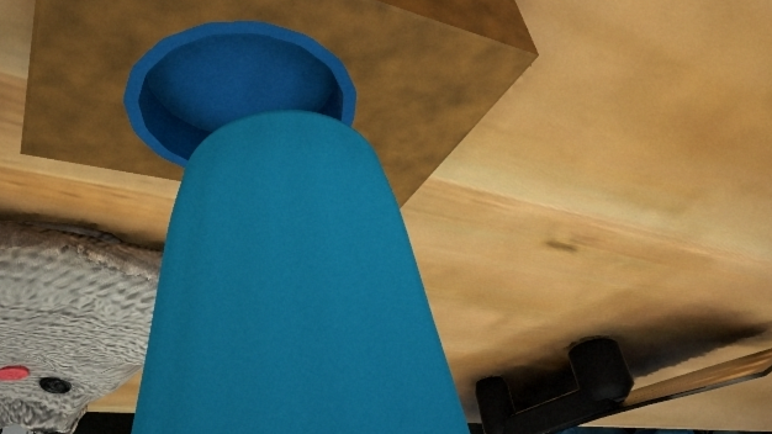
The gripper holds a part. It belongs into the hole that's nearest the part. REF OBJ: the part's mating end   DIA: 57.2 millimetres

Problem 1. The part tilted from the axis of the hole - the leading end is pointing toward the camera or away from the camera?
Away

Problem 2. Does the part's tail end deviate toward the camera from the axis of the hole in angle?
Yes

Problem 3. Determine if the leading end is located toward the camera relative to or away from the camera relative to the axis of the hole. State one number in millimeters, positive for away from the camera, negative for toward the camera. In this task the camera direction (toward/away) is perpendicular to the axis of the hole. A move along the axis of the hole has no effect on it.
2.3

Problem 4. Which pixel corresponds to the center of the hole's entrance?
[244, 111]

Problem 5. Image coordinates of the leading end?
[283, 173]

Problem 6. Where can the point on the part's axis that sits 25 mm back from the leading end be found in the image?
[288, 246]

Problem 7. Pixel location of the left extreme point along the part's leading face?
[190, 177]

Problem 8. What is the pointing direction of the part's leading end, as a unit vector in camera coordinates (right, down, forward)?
[-0.13, -0.73, 0.67]

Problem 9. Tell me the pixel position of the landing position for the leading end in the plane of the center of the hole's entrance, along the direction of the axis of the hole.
[280, 115]

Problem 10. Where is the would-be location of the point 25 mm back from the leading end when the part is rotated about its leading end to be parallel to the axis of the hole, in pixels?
[287, 251]

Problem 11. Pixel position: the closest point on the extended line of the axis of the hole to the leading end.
[244, 169]
